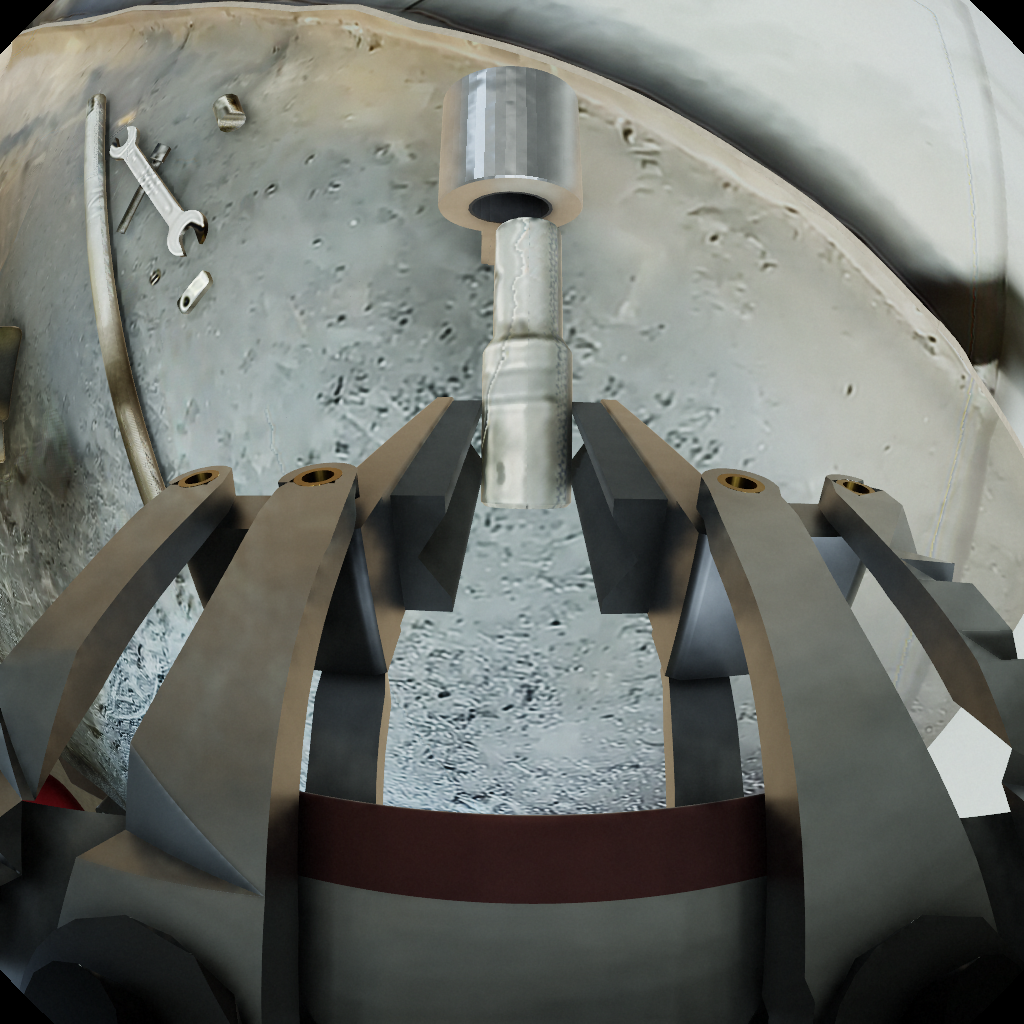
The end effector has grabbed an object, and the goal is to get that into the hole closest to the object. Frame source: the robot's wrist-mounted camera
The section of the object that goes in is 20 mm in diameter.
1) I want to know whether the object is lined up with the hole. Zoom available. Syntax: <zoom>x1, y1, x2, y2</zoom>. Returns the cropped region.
<zoom>260, 100, 670, 510</zoom>
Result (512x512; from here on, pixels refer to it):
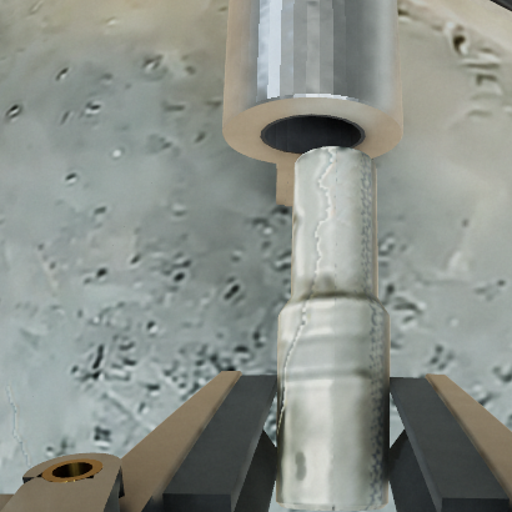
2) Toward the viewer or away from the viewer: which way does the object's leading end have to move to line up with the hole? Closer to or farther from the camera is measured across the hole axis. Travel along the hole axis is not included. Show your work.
Leading end at (335, 164), hole at (312, 136)
Gap along the axis ≈ 6.0 mm
Pushed straight in, it lands at (334, 141)
Its miss has a component of 5.1 px away from the viewer
Scale that way ≈ 1.75 px/mm
Offset = 5.1 / 1.75 = 2.9 mm
Answer: Toward
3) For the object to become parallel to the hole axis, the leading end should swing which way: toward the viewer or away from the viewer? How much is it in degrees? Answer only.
Toward, 7 deg
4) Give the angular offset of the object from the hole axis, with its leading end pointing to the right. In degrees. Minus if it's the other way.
0
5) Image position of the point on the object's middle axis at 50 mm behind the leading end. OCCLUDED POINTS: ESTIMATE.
(334, 383)
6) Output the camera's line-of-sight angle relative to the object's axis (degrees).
61 deg
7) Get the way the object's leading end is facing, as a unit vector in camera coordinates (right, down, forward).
[0.01, -1.00, -0.09]
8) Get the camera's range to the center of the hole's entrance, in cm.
13.7 cm
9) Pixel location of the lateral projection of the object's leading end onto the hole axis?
(312, 160)
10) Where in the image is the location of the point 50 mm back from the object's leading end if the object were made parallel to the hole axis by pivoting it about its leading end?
(335, 385)
